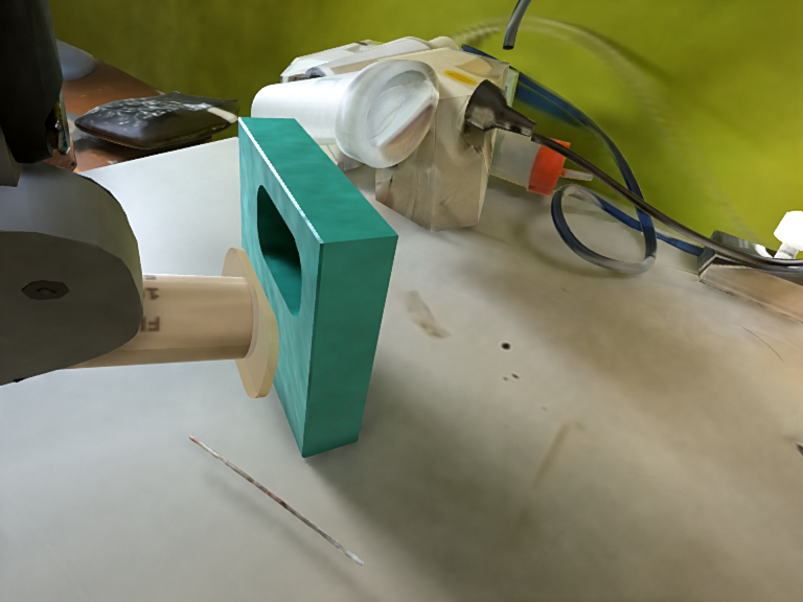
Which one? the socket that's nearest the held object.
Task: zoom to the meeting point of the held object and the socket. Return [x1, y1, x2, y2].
[80, 100, 520, 540]
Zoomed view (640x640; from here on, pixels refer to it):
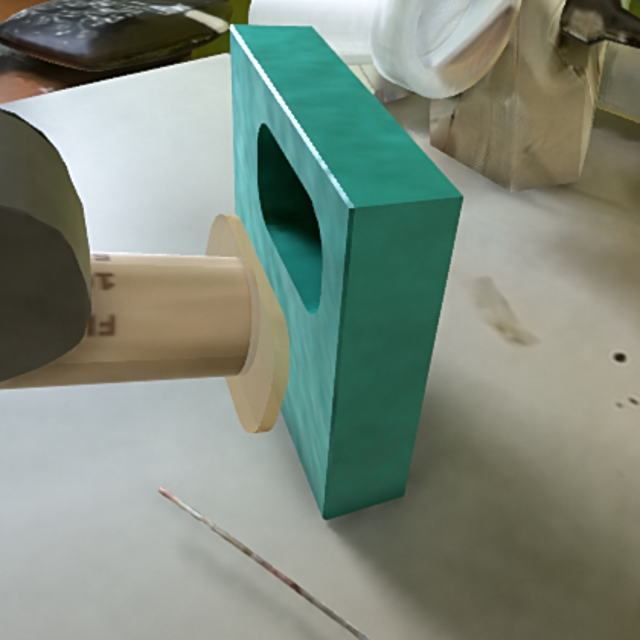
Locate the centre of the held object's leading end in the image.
[247, 316]
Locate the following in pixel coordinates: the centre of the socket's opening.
[285, 215]
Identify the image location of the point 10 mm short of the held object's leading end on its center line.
[179, 317]
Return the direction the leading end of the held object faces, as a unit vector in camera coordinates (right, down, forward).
[0.82, 0.01, 0.58]
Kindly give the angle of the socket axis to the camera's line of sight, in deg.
76
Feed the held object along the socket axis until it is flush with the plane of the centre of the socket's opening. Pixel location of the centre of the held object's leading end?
[325, 303]
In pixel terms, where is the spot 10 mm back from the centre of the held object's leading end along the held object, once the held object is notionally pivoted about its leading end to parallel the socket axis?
[178, 327]
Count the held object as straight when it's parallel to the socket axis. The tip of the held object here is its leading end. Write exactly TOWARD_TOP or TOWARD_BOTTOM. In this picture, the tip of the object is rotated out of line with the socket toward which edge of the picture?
TOWARD_BOTTOM
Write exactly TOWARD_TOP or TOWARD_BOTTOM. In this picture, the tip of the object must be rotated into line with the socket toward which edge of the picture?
TOWARD_TOP
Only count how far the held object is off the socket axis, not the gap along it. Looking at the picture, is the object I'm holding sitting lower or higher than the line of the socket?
lower
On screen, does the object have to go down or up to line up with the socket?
Up
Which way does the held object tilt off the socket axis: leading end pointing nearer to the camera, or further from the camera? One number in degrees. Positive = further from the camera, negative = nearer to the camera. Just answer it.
7
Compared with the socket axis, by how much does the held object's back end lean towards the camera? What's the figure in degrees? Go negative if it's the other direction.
7
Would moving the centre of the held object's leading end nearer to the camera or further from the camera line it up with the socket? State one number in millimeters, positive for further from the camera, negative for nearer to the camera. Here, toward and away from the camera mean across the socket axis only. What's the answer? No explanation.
17
